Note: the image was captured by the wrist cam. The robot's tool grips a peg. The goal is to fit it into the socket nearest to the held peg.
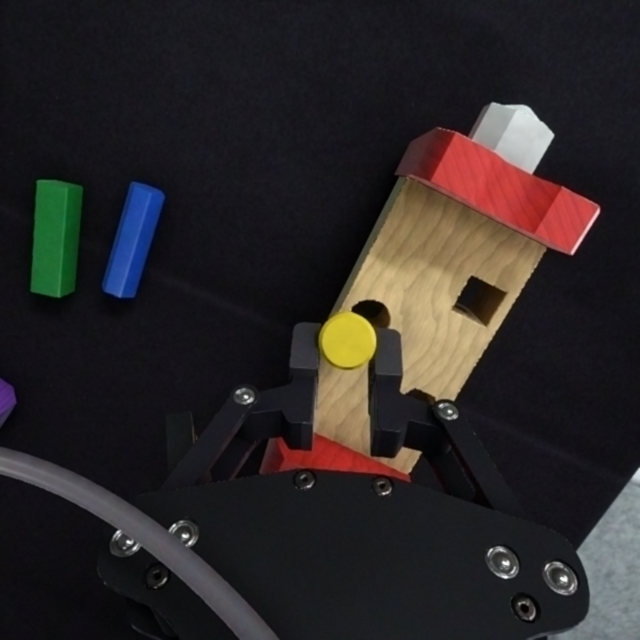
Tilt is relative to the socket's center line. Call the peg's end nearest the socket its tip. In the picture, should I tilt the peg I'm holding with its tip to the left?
No

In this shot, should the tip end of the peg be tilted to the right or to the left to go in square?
It should be tilted to the right.

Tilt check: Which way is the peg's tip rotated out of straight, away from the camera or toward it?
The tip is rotated 14° away from the camera.

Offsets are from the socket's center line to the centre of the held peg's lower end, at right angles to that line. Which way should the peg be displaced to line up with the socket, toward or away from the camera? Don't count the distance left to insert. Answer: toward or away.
toward

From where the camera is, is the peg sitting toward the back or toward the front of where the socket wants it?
back

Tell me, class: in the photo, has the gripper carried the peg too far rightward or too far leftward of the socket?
It has carried it too far leftward.
